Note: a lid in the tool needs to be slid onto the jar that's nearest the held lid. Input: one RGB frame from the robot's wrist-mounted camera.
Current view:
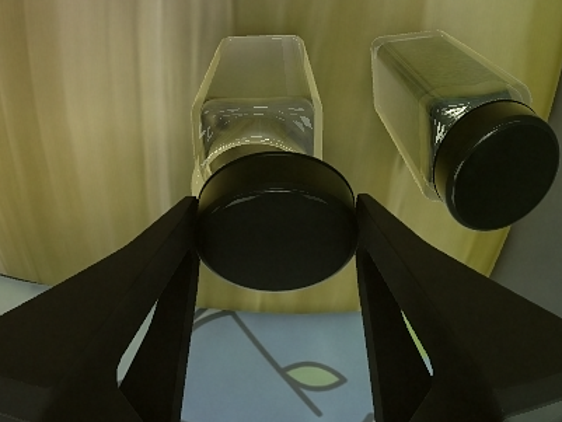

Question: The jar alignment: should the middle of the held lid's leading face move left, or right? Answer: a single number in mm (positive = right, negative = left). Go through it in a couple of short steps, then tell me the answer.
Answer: Leading end at (276, 212), jar at (256, 193)
Gap along the axis ≈ 6.1 mm
Pushed straight on, it lands at (276, 199)
Its miss has a component of 20.1 px right
Scale that way ≈ 3.5 px/mm
Offset = 20.1 / 3.5 = 5.7 mm
=> -5.7

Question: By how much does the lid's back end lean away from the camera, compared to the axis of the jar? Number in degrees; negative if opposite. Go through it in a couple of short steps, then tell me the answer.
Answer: If it were straight, the lid would be seen about 37° from end-on
It's seen about 46° from end-on
Its back end leans 46 - 37 = 9° farther from the camera, so its leading end points closer to the camera
=> +9

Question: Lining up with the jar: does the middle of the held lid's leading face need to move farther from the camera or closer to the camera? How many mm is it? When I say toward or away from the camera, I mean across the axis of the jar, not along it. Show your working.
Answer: Leading end at (276, 212), jar at (256, 193)
Gap along the axis ≈ 6.1 mm
Pushed straight on, it lands at (276, 199)
Its miss has a component of 5.6 px farther from the camera
Scale that way ≈ 2.83 px/mm
Offset = 5.6 / 2.83 = 2.0 mm
=> 2.0 mm closer

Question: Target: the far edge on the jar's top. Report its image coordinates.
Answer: (255, 242)

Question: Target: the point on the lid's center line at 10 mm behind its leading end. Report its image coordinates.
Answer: (276, 239)

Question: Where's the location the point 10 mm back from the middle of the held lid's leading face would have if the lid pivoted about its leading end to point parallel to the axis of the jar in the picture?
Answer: (276, 235)

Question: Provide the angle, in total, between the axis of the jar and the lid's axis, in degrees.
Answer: 8
